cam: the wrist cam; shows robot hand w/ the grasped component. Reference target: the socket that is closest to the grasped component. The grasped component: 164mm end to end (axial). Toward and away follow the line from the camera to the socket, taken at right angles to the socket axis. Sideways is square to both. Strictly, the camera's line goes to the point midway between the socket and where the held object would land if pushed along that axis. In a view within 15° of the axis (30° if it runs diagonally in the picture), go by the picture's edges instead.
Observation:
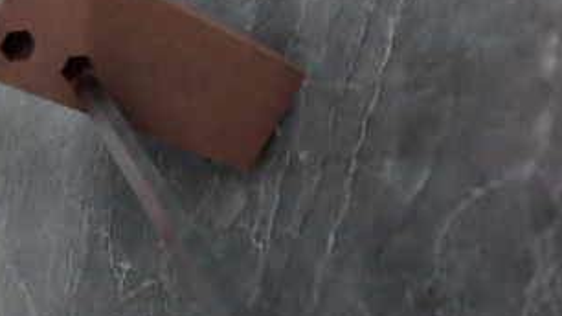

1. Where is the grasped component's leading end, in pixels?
(87, 86)
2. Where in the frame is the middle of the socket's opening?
(78, 70)
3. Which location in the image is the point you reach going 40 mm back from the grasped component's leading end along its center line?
(185, 243)
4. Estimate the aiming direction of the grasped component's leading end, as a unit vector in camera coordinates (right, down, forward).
[-0.47, -0.46, 0.76]
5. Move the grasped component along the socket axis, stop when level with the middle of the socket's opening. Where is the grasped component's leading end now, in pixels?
(82, 80)
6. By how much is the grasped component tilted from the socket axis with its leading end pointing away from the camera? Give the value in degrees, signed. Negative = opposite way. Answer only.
-7.3
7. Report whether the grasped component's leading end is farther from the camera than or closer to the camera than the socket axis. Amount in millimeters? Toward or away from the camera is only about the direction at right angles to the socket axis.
farther, 2.3 mm
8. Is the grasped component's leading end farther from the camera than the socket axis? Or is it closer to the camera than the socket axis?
farther
